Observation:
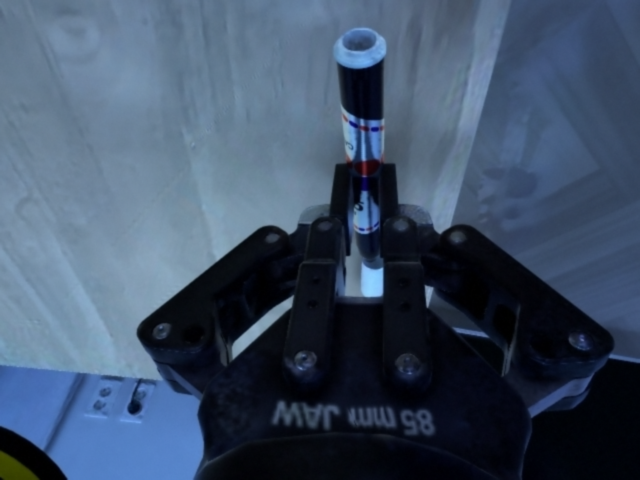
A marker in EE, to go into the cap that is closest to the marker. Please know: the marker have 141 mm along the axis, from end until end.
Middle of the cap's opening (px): [374, 260]
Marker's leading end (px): [370, 261]
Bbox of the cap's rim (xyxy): [362, 251, 386, 269]
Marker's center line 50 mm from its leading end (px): [367, 210]
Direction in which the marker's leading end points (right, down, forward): [0.12, 0.52, 0.85]
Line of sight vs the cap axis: 43 deg
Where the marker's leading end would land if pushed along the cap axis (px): [370, 263]
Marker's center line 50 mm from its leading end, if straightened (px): [375, 192]
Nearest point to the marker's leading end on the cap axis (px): [374, 258]

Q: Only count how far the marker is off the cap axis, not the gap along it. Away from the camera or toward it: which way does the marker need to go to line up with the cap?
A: away

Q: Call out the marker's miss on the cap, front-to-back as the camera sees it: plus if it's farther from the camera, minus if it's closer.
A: -2.8 mm

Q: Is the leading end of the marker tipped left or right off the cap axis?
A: Right

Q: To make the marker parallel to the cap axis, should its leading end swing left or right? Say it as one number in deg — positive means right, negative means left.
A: -3

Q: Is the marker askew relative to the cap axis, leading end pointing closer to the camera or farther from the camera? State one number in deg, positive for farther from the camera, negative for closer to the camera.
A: 14

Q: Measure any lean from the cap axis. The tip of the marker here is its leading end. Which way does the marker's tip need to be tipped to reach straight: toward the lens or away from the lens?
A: Toward the lens, by 14°.
